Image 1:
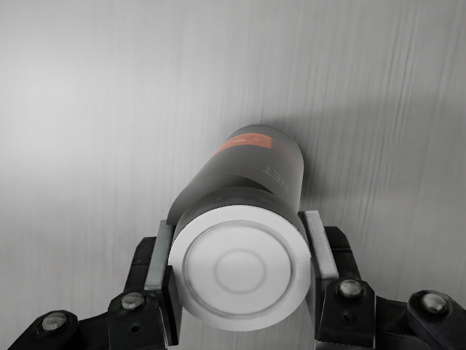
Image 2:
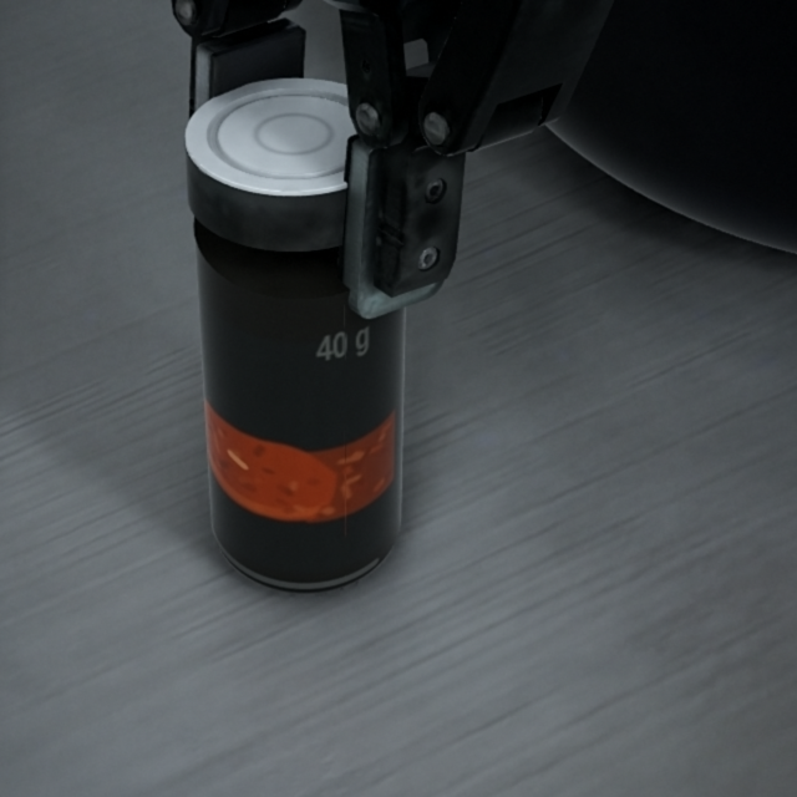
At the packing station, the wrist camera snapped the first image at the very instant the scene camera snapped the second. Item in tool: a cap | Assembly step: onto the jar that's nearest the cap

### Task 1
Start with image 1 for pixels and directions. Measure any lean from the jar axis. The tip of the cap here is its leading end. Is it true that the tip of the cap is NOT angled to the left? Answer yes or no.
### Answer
no
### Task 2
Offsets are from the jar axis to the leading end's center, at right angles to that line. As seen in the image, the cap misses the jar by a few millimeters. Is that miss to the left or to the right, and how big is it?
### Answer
To the right, 4.5 mm
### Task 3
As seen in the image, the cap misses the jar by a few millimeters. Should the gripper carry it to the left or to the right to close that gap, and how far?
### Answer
To the left, 4.5 mm
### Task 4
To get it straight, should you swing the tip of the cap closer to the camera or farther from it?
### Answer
farther
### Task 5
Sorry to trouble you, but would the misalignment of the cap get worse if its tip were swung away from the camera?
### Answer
No
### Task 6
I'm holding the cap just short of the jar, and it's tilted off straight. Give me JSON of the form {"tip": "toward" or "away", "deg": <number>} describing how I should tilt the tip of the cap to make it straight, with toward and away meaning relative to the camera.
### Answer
{"tip": "away", "deg": 3}
